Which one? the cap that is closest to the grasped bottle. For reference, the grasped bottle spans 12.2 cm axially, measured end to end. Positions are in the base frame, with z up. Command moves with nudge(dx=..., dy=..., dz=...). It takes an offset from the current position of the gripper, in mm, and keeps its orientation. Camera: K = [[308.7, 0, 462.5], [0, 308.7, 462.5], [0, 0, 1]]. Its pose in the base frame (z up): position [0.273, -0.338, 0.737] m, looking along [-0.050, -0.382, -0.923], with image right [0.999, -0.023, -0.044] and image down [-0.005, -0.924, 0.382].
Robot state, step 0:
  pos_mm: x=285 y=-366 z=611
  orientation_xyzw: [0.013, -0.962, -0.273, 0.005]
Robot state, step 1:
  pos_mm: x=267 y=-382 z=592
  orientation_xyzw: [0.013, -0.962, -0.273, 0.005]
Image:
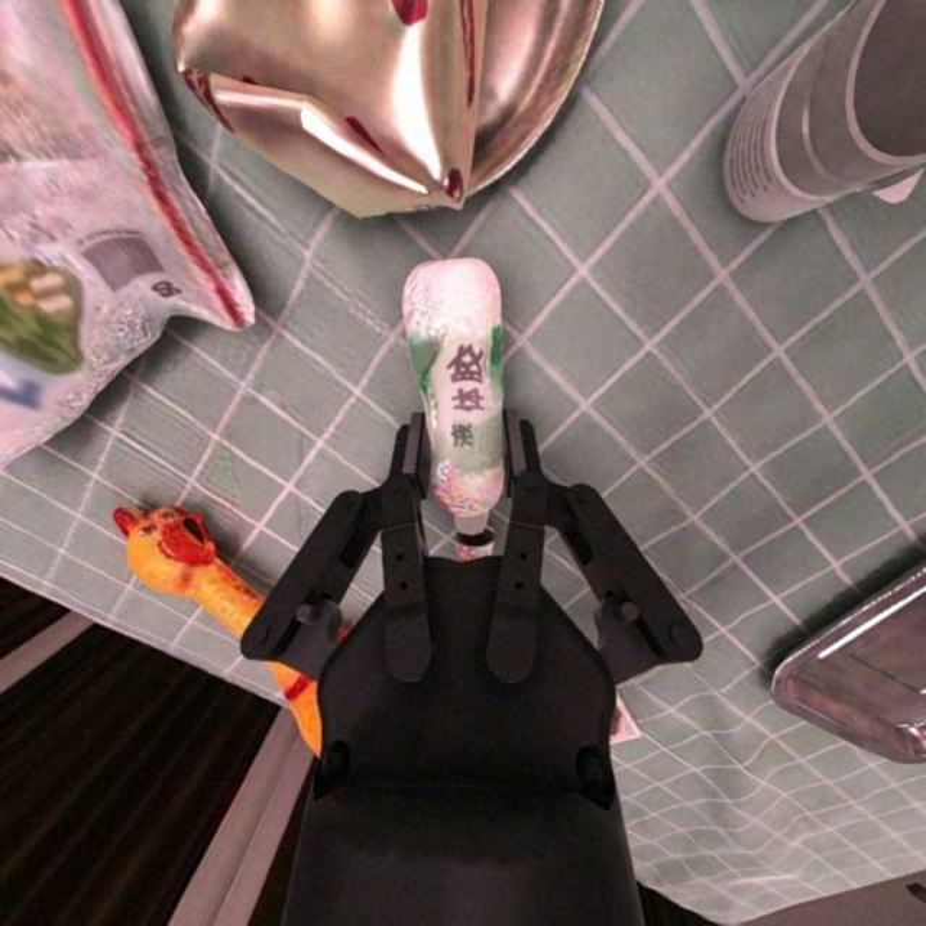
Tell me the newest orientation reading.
[0.013, -0.962, -0.273, 0.005]
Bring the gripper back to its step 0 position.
nudge(dx=18, dy=16, dz=19)
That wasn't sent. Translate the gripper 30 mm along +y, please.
nudge(dx=0, dy=30, dz=0)
